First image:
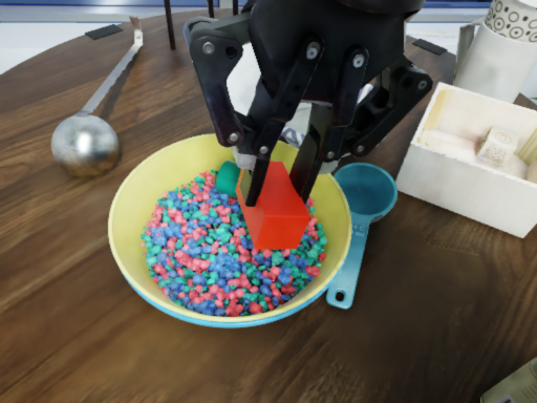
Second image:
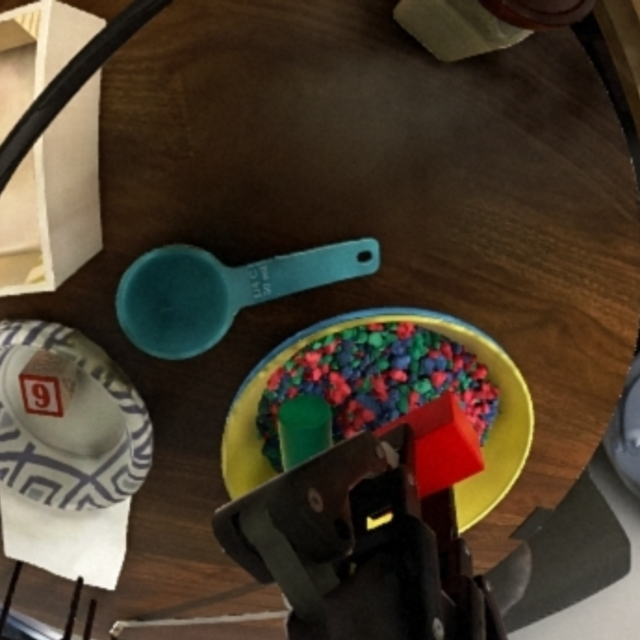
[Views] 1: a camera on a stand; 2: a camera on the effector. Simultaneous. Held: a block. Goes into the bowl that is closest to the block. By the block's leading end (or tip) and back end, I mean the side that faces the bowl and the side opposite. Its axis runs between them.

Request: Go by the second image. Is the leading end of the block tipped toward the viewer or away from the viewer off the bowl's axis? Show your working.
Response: Leading end at (411, 440)
10 mm back along its center line: (411, 452)
If it were straight, that would be at (416, 454)
The difference has a component of 2.8 px toward the viewer
At about 1.52 px/mm, that's 2.8 / 1.52 = 1.8 mm
Its back end leans asin(1.8 / 10) = 10° that way, so its leading end points away from the viewer
So: Away
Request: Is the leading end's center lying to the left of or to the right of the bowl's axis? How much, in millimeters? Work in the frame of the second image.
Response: Right, 16.5 mm
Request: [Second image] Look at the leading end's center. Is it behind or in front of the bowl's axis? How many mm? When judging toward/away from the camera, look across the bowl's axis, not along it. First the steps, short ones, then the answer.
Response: The second image: leading end at (411, 440), bowl at (385, 464)
The first image: leading end at (264, 218), bowl at (233, 209)
Let g be the gap along the axis, d the offset away from the second image's camera, and s the offset to the right in the second image
s ≈ 16.5 mm
In the second image it looks -7.8 mm out along the axis: 0.71 g + 0.71 d - 0.03 s = -7.8
In the first image it looks 20.5 mm across the axis (right is positive): -0.98 d - 0.18 s = 20.5
Solving: g = 13.7 mm, d = -23.9 mm
So: In front, 23.9 mm
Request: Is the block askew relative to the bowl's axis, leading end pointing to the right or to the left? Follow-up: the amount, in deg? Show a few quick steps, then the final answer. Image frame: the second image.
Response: Leading end at (411, 440)
10 mm back along its center line: (411, 452)
If it were straight, that would be at (416, 454)
The difference has a component of 4.2 px to the left
At about 2.13 px/mm, that's 4.2 / 2.13 = 2.0 mm
Its back end leans asin(2.0 / 10) = 12° that way, so its leading end points to the right
So: Right, 12 degrees
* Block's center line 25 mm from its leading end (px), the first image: (273, 189)
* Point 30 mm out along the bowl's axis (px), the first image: (233, 180)
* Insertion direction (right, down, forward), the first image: [-0.05, 0.67, 0.74]
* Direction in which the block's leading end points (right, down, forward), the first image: [-0.25, 0.77, 0.59]
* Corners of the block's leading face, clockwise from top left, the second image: (344, 446), (449, 389), (479, 435), (377, 485)
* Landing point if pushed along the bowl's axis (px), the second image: (405, 423)
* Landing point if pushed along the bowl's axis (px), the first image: (263, 230)
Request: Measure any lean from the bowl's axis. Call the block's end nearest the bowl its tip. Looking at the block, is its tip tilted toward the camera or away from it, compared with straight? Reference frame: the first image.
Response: toward
